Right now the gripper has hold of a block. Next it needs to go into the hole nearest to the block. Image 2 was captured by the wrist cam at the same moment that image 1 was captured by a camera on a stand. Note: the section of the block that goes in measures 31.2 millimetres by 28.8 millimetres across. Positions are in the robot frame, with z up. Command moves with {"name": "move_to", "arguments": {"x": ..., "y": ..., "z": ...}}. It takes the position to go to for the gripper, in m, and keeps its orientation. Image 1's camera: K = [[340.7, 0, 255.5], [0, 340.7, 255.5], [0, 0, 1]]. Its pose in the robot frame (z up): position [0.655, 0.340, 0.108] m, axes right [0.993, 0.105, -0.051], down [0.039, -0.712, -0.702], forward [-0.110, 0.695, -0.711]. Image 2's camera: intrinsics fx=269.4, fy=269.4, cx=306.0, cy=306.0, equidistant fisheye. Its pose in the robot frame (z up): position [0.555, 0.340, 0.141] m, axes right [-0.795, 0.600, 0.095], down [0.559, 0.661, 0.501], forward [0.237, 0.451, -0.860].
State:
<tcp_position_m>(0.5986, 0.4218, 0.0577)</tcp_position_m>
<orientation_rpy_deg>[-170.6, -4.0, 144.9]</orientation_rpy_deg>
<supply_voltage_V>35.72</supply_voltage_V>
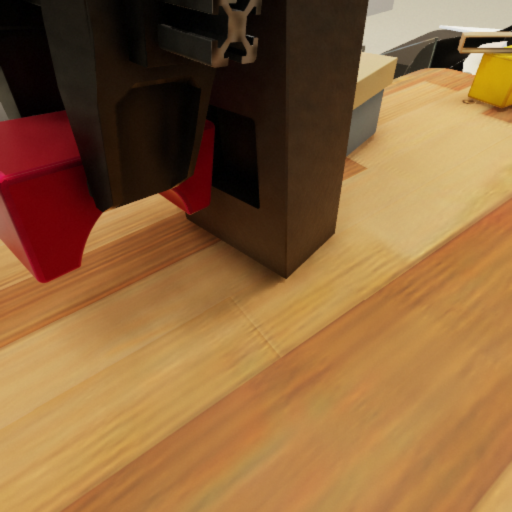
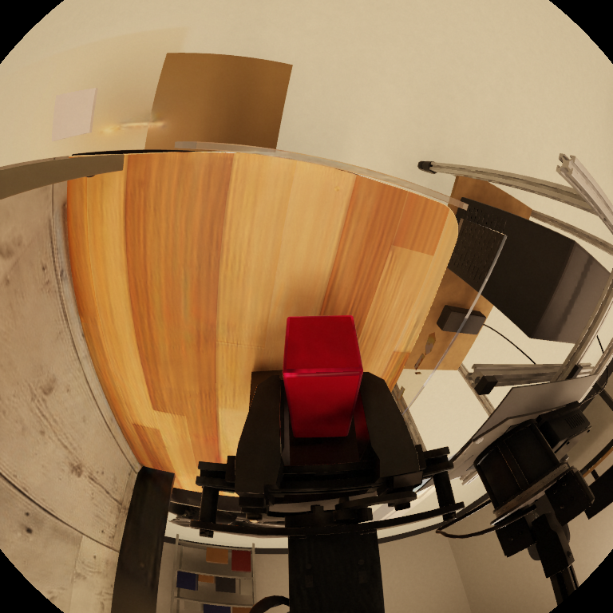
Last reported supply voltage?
35.72 V
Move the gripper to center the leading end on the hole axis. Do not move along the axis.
{"name": "move_to", "arguments": {"x": 0.6105, "y": 0.4132, "z": 0.0588}}
